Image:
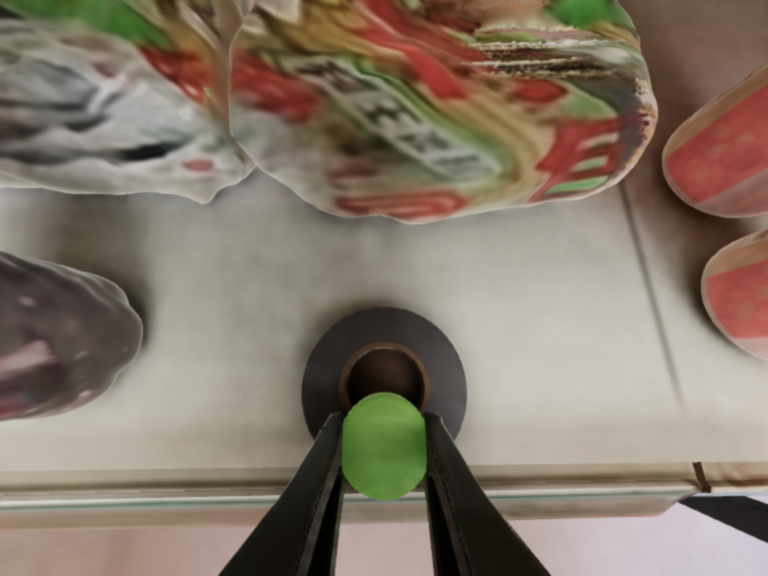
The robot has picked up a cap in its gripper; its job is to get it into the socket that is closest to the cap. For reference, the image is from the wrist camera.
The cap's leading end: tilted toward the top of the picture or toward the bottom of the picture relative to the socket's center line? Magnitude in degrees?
3 deg down
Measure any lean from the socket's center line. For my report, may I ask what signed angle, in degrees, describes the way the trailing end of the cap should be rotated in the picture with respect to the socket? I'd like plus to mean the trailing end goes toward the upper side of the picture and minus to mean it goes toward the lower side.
-3°
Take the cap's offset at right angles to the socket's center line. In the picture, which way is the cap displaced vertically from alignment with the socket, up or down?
Down
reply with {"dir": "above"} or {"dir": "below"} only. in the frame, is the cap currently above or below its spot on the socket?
{"dir": "below"}
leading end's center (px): (384, 435)
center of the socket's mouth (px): (384, 387)
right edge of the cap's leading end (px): (424, 435)
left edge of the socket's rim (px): (343, 387)
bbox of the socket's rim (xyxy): [344, 346, 424, 431]
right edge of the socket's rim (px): (424, 387)
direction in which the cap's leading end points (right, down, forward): [0.00, 0.32, 0.95]
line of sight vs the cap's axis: 9 deg
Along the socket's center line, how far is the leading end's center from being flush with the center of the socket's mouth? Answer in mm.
Hard to tell from nearly end-on: about 3 to 16 mm. A look from the side would settle it.
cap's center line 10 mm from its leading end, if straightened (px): (384, 441)
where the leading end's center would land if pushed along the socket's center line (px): (384, 432)
